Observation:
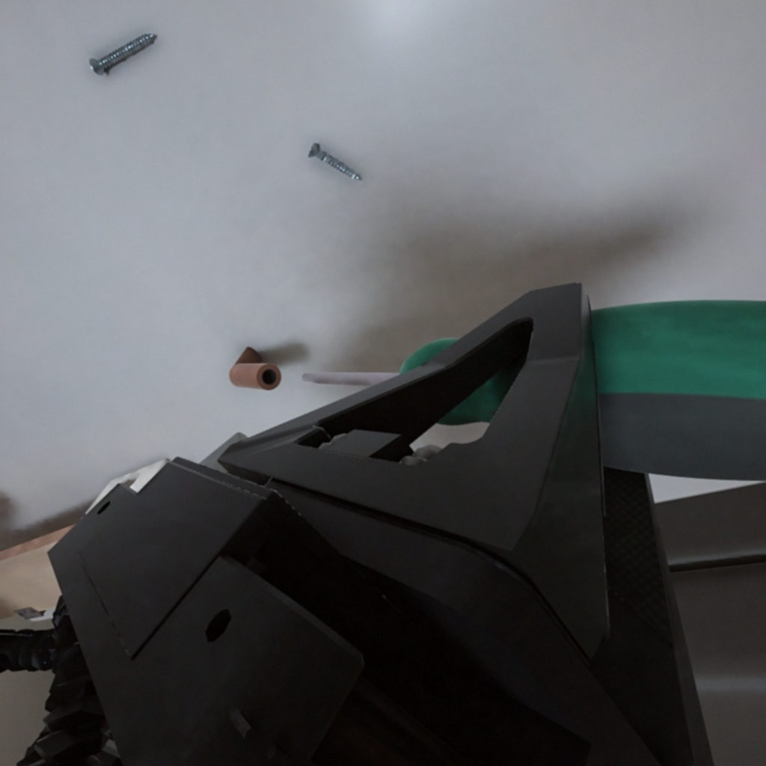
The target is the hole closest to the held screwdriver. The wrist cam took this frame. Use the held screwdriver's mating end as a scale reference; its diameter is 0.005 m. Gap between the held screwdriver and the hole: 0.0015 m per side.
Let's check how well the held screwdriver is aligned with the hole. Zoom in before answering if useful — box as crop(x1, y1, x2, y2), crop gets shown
crop(200, 310, 340, 450)
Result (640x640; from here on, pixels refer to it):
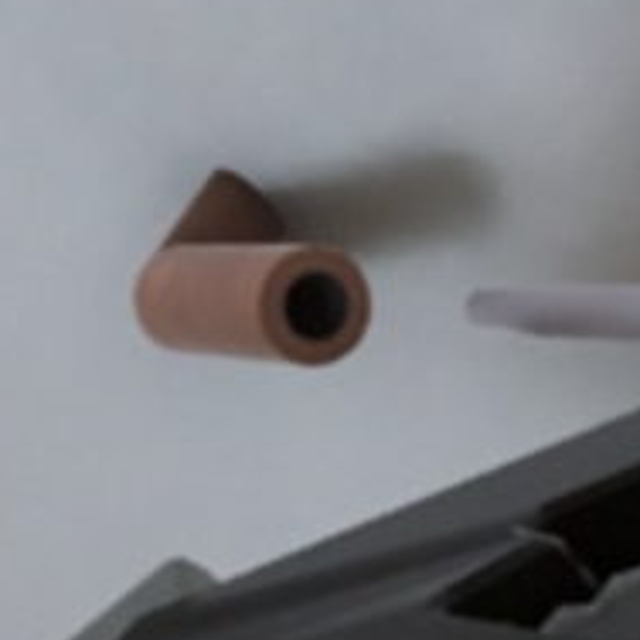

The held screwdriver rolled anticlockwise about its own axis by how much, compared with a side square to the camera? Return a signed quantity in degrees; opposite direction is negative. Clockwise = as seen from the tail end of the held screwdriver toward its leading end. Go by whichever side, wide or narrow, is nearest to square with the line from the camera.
-3

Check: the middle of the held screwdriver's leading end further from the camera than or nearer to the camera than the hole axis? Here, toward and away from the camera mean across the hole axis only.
nearer

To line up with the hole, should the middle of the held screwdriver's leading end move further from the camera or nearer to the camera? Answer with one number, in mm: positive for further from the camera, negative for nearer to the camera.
3.8
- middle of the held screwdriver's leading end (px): [467, 308]
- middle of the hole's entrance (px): [316, 306]
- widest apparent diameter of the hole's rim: 69 px
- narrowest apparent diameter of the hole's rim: 64 px
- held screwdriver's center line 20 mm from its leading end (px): [574, 310]
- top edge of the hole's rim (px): [318, 271]
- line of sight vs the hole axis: 25°
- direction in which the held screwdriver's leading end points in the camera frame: [-0.63, -0.02, 0.78]
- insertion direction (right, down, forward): [-0.62, -0.03, 0.78]
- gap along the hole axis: 43.4 mm
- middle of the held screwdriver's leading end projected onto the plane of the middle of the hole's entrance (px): [286, 299]
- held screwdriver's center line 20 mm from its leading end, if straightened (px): [572, 313]
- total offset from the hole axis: 3.8 mm
